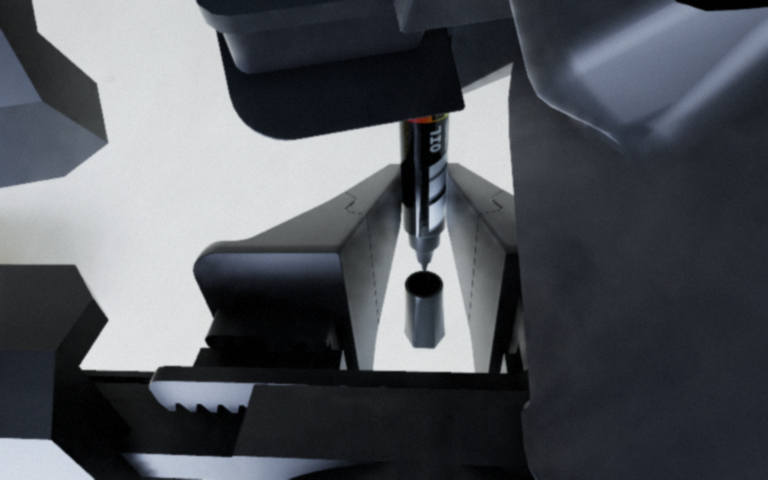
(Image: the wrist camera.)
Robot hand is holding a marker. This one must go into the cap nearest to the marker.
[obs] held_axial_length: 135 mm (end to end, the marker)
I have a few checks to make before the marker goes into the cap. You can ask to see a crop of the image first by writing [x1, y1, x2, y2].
[360, 200, 490, 330]
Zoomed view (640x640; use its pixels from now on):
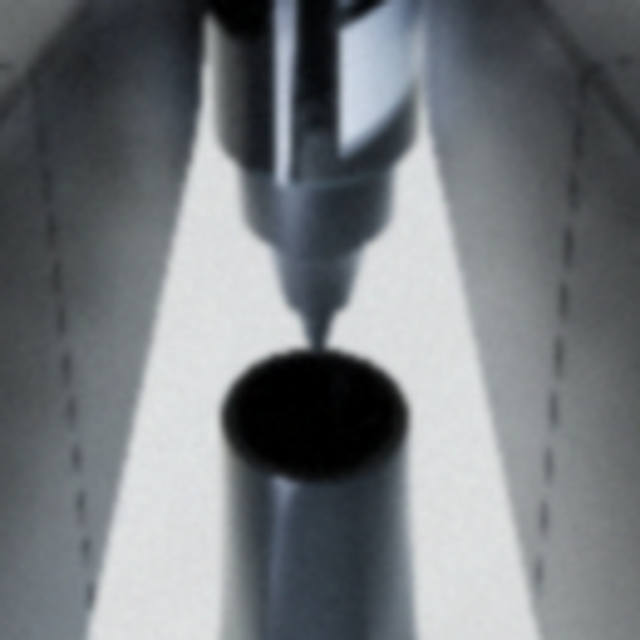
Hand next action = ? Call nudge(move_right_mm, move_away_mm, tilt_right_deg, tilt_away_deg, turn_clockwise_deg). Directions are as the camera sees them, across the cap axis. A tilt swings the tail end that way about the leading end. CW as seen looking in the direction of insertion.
nudge(-0.3, -1.6, 0, 1, 0)
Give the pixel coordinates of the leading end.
(317, 349)
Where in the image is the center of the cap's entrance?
(314, 413)
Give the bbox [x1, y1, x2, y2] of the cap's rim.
[234, 357, 395, 473]
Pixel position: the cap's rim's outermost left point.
(234, 414)
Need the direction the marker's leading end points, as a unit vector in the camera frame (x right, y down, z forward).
[0.06, 0.74, 0.67]
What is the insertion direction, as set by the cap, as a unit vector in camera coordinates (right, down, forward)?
[0.07, 0.76, 0.65]
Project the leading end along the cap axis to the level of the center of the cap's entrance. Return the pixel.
(318, 398)
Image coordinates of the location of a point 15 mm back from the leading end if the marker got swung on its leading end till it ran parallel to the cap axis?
(315, 200)
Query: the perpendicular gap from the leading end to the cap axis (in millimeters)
1.6
